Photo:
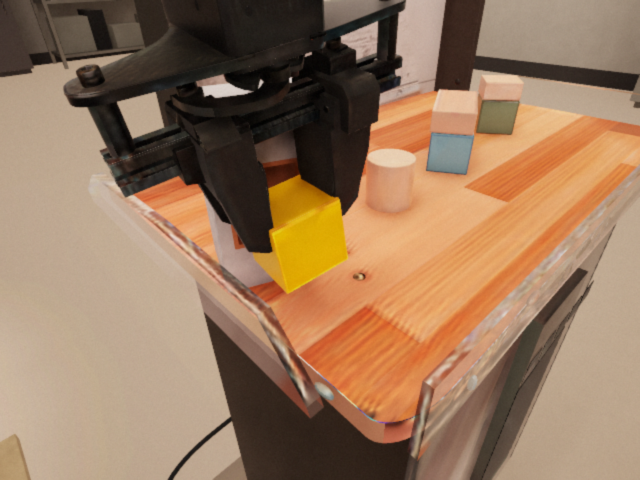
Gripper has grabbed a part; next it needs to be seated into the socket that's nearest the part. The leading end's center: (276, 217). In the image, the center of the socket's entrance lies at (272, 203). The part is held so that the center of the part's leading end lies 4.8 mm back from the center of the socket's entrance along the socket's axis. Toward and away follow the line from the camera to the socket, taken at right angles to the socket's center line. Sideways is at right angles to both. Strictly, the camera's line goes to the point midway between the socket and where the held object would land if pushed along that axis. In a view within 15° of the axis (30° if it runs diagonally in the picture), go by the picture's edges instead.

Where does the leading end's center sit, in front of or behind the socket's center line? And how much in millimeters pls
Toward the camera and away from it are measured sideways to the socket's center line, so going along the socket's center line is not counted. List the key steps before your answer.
Leading end at (276, 217), socket at (272, 203)
Gap along the axis ≈ 4.8 mm
Pushed straight in, it lands at (273, 212)
Its miss has a component of 7.7 px away from the viewer
Scale that way ≈ 2.04 px/mm
Offset = 7.7 / 2.04 = 3.8 mm
Final answer: behind, 3.8 mm

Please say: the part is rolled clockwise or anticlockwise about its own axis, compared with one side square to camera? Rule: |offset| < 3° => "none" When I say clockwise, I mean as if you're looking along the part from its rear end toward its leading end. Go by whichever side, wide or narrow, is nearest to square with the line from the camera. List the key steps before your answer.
Across its leading end, its midline runs from (245, 232) to (305, 203)
Square to the camera, that would run from (254, 244) to (298, 190)
So it's rolled about 31° clockwise
Final answer: clockwise

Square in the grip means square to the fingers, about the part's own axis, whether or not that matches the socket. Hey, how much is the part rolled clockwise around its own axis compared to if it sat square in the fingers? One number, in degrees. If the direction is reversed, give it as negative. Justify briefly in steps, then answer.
Across its leading end, its midline runs from (245, 232) to (305, 203)
Square in the fingers, that would run from (245, 232) to (305, 203)
So it's rolled about 0°
Final answer: 0

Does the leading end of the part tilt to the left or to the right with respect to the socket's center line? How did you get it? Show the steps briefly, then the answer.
Leading end at (276, 217)
20 mm back along its center line: (302, 237)
If it were straight, that would be at (291, 241)
The difference has a component of 11.4 px to the right
At about 2.63 px/mm, that's 11.4 / 2.63 = 4.3 mm
Its rear end leans asin(4.3 / 20) = 12° that way, so its leading end points to the left
Final answer: left

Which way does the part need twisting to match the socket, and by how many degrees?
Clockwise, 8°

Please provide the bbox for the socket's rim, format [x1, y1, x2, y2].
[227, 160, 309, 245]

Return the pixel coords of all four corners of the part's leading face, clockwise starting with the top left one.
(235, 201), (299, 172), (310, 230), (254, 260)
